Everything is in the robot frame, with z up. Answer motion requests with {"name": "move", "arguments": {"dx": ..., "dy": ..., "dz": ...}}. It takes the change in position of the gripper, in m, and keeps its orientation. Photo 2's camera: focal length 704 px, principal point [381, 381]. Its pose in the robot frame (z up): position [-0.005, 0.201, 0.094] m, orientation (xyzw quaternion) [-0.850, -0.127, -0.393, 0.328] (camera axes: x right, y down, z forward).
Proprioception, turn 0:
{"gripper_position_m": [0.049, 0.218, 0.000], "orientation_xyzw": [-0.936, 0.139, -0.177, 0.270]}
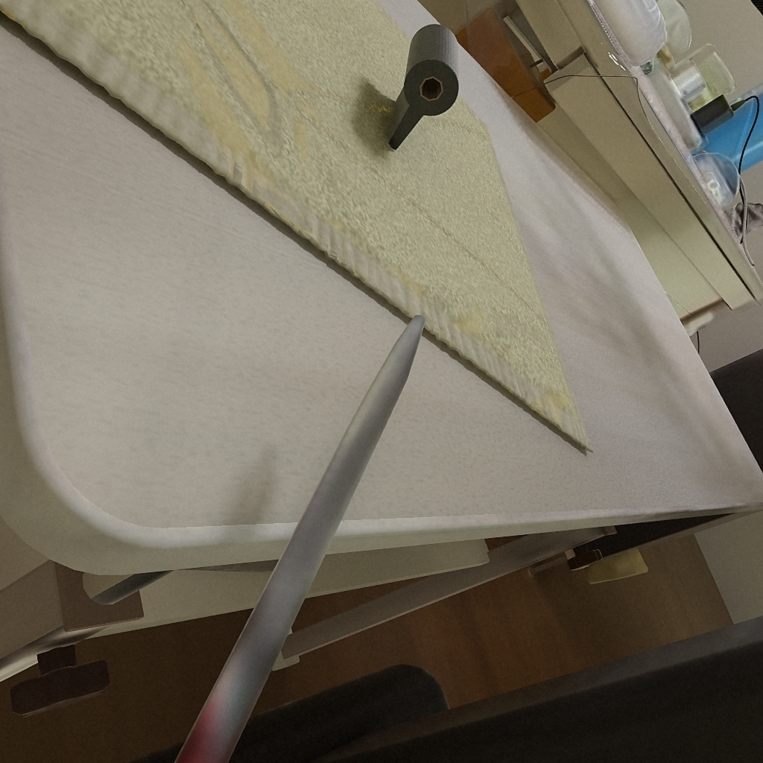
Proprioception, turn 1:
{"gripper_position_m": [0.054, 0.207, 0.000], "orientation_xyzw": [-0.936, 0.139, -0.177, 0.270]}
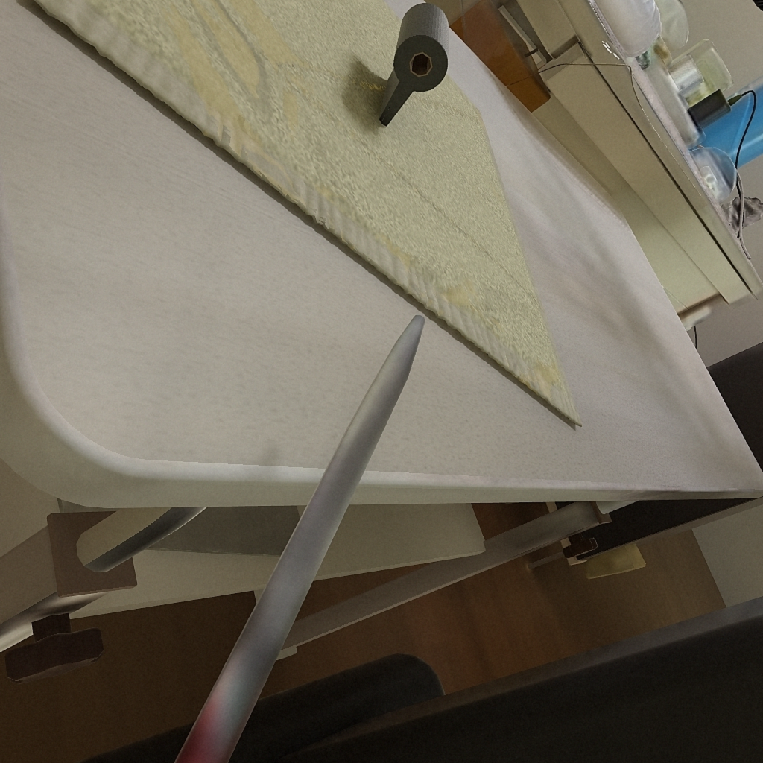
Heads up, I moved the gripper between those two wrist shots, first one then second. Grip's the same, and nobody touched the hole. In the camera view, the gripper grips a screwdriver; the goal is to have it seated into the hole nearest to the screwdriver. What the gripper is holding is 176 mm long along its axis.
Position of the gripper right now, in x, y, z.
[0.054, 0.207, 0.000]
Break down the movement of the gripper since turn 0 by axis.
[0.005, -0.011, 0.000]
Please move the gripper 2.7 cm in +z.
{"name": "move", "arguments": {"dx": 0.000, "dy": 0.000, "dz": 0.027}}
